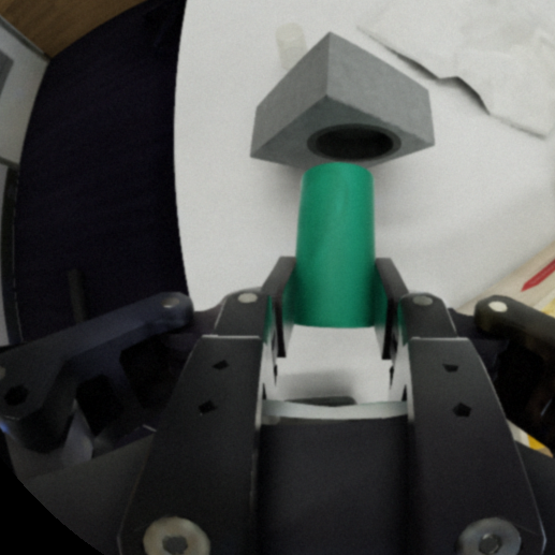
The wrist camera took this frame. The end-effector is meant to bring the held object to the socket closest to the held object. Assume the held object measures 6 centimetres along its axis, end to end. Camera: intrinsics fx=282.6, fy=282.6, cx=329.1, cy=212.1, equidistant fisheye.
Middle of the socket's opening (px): (353, 145)
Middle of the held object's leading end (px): (337, 179)
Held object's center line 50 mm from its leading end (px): (334, 299)
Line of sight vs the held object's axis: 63°
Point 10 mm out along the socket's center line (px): (353, 165)
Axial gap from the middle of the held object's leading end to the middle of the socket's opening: 18 mm
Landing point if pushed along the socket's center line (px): (338, 140)
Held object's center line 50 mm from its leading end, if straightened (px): (334, 298)
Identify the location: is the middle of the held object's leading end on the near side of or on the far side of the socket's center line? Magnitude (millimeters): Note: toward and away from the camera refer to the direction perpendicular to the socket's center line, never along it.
Near side, 6 mm
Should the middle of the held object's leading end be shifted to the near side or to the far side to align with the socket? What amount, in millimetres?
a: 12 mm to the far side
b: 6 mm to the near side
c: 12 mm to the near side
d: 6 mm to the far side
d
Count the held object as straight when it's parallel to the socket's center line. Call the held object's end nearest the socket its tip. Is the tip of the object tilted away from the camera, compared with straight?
Yes
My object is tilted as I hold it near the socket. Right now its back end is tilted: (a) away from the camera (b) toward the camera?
b
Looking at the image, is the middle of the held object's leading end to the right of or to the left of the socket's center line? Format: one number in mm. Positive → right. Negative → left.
-7
